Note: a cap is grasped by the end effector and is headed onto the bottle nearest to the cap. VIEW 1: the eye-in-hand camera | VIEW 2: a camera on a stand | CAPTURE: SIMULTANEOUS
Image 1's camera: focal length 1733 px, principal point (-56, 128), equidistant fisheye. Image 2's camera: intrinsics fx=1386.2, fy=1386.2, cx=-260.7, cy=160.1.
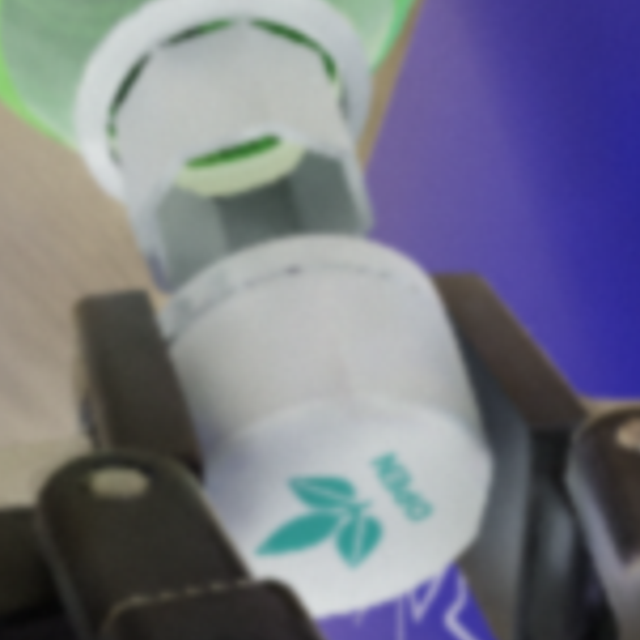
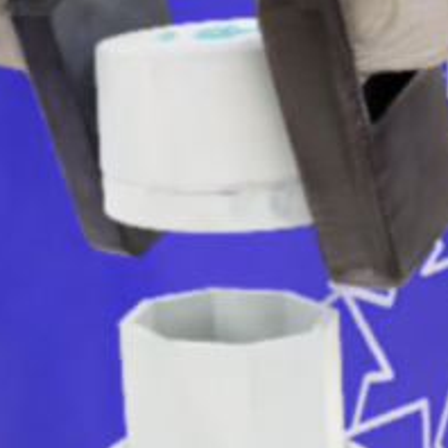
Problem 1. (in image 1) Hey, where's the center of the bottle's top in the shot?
(254, 224)

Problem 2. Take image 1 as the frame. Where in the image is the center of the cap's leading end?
(292, 352)

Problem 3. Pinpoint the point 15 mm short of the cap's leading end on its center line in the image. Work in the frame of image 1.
(322, 470)

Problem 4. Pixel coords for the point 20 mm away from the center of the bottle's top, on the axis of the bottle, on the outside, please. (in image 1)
(290, 369)

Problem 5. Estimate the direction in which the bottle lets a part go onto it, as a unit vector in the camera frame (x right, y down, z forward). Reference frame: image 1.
[-0.03, -0.60, 0.80]

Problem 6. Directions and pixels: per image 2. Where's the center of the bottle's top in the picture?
(227, 316)

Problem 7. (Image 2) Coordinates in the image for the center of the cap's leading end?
(233, 204)

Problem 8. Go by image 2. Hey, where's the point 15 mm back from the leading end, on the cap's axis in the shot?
(225, 80)

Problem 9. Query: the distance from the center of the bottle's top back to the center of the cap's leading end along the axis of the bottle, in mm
12.1

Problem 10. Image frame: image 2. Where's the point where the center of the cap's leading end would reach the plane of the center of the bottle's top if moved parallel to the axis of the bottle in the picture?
(238, 301)

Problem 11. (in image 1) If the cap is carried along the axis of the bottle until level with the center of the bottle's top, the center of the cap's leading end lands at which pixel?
(271, 267)

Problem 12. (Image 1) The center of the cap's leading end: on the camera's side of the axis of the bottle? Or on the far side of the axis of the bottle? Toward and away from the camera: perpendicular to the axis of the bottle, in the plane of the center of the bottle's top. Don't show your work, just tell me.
Far side

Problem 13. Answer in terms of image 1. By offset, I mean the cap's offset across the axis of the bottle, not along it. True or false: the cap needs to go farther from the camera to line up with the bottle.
False

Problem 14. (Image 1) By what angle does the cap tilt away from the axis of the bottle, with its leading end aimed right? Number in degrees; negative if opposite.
0
